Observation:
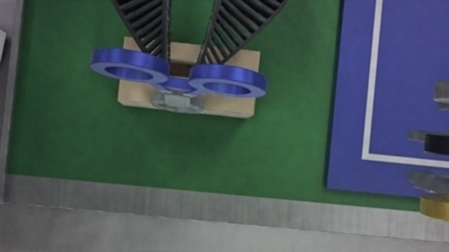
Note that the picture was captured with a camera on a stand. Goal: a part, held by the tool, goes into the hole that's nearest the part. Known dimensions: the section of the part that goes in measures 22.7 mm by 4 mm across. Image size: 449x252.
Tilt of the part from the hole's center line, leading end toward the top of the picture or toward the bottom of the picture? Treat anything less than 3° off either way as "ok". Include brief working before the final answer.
Leading end at [177, 108]
50 mm back along its center line: [178, 85]
If it were straight, that would be at [176, 99]
The difference has a component of 14.9 px toward the top of the picture
At about 2.69 px/mm, that's 14.9 / 2.69 = 5.5 mm
Its top leans asin(5.5 / 50) = 6° that way, so its leading end points toward the bottom of the picture
Final answer: down

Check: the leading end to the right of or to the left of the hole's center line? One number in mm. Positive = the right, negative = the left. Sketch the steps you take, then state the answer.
Leading end at [177, 108], hole at [189, 68]
Gap along the axis ≈ 2.7 mm
Pushed straight in, it lands at [177, 108]
Its miss has a component of 11.8 px to the left
Scale that way ≈ 2.25 px/mm
Offset = 11.8 / 2.25 = 5.2 mm
Final answer: -5.2

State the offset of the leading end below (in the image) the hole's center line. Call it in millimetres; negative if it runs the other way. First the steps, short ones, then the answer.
Leading end at [177, 108], hole at [189, 68]
Gap along the axis ≈ 2.7 mm
Pushed straight in, it lands at [177, 108]
Its miss has a component of 40.4 px toward the bottom of the picture
Scale that way ≈ 2.24 px/mm
Offset = 40.4 / 2.24 = 18.0 mm
Final answer: 18.0

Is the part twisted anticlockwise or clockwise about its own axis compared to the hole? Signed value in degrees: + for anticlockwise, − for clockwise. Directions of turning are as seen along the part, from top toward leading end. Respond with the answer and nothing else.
-3

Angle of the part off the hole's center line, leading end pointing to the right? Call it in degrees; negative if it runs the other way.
-1

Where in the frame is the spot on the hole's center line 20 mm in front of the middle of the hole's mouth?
[189, 62]

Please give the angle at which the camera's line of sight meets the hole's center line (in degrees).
7°

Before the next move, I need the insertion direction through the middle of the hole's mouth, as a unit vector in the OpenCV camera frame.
[-0.06, 0.04, 1.00]
